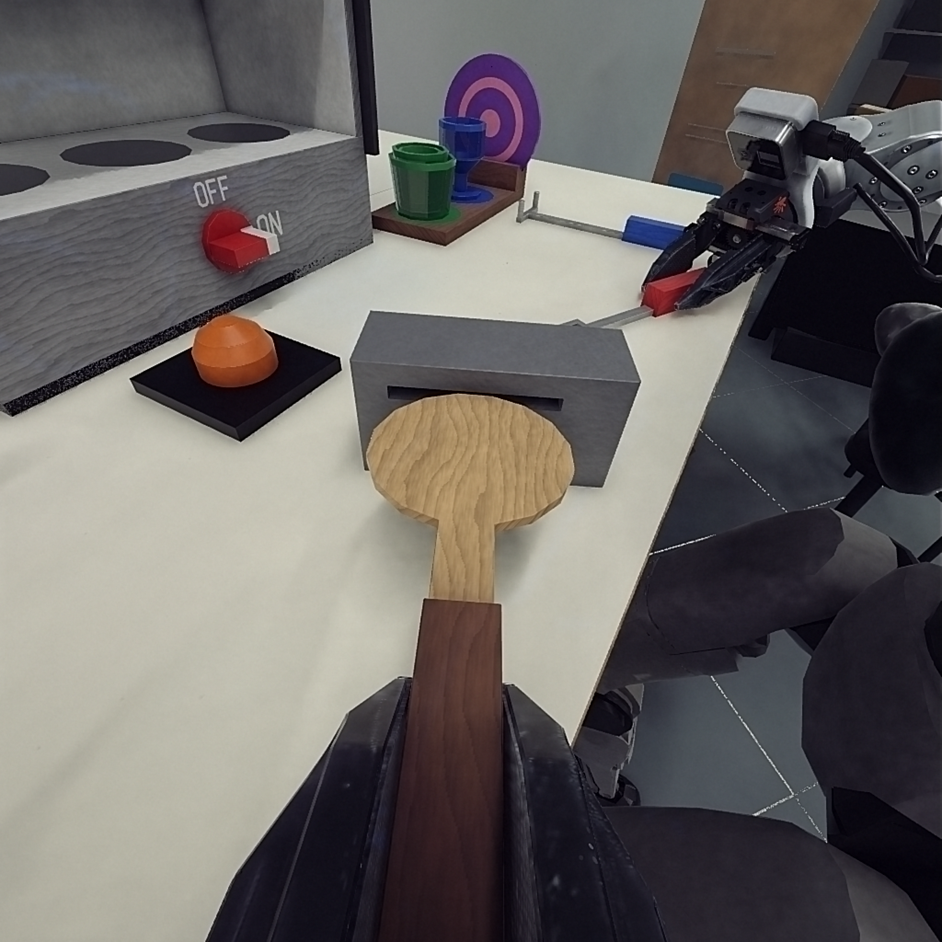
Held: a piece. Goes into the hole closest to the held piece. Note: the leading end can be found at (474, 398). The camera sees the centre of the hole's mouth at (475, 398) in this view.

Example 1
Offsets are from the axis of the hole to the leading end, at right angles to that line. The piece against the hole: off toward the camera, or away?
toward the camera

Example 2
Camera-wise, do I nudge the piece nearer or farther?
farther

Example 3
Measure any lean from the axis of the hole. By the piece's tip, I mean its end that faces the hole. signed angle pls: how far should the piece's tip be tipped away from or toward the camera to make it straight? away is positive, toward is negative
-4°

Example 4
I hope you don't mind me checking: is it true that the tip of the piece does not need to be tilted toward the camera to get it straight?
No

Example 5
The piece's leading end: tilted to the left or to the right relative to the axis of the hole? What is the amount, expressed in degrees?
0°
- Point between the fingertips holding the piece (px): (455, 693)
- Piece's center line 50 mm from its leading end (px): (469, 485)
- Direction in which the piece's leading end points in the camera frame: [0.04, -0.65, 0.76]
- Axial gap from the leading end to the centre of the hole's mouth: 3.9 mm
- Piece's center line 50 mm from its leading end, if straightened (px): (468, 492)
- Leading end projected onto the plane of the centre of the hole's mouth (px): (475, 393)
